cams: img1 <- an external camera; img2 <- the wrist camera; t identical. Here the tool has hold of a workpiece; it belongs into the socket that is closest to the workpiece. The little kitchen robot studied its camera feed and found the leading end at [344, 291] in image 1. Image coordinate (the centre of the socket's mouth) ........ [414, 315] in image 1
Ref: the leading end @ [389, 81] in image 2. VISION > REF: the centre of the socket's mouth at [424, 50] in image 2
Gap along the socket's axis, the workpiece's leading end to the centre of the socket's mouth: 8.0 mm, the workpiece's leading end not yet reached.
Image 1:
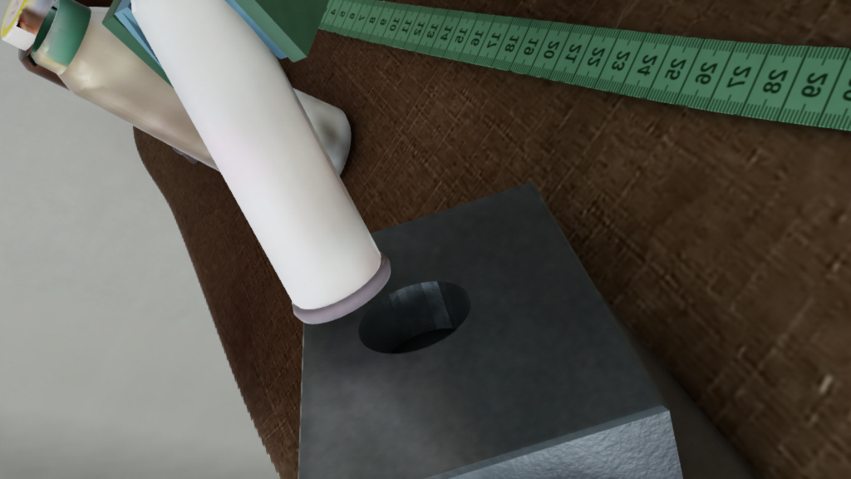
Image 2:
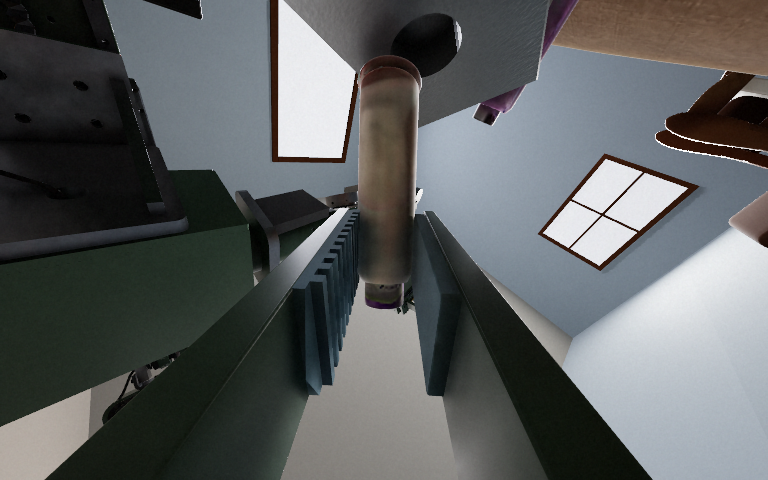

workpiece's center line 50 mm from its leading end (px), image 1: [226, 82]
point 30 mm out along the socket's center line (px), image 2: [436, 132]
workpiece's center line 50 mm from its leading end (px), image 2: [386, 217]
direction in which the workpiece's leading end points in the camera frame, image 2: [0.03, -1.00, 0.02]
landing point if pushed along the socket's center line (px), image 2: [387, 60]
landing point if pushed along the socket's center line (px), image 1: [356, 320]
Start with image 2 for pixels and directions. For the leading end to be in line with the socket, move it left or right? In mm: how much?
right, 14 mm
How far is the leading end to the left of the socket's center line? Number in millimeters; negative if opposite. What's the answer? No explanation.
+14
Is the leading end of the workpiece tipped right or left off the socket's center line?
right
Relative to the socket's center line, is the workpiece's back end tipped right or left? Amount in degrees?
left, 8.8°
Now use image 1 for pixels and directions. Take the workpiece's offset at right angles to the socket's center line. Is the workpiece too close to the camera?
No.
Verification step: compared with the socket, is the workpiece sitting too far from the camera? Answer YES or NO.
YES
